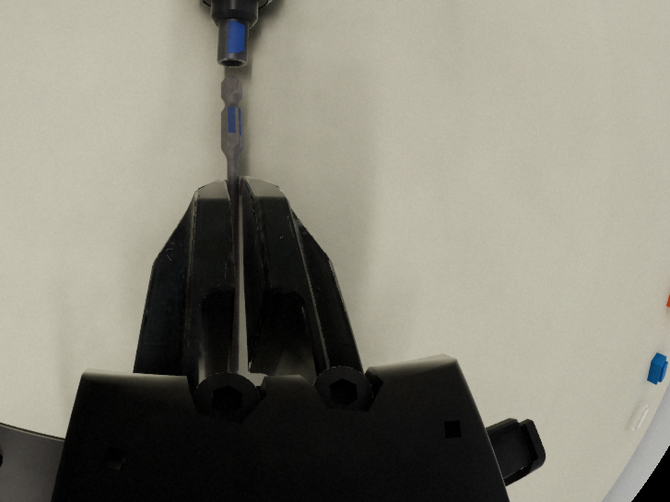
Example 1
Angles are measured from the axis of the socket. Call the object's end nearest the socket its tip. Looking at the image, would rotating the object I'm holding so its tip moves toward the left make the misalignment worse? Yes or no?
Yes

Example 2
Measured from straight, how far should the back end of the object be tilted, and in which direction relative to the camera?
22°, away from the camera

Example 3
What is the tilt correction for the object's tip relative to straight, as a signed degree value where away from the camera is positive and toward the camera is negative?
-22°

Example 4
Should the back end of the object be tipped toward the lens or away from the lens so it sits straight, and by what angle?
Away from the lens, 22°
